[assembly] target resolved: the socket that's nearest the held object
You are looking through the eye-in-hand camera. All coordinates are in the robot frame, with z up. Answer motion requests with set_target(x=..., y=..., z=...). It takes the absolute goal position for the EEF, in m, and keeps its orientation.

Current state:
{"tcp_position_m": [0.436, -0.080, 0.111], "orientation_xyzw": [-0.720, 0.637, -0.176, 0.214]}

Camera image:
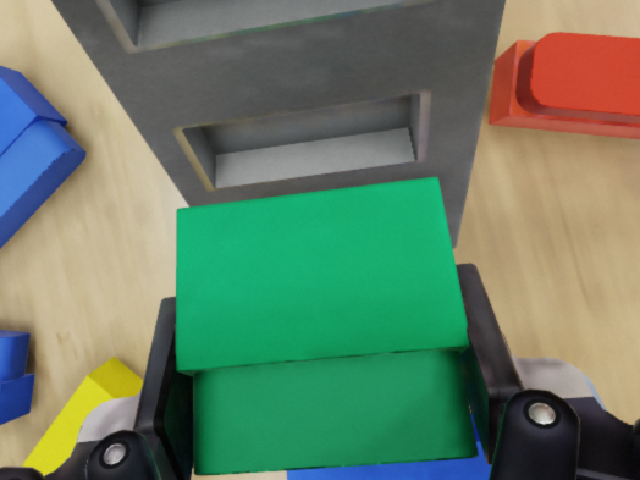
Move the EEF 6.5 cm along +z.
set_target(x=0.436, y=-0.080, z=0.176)
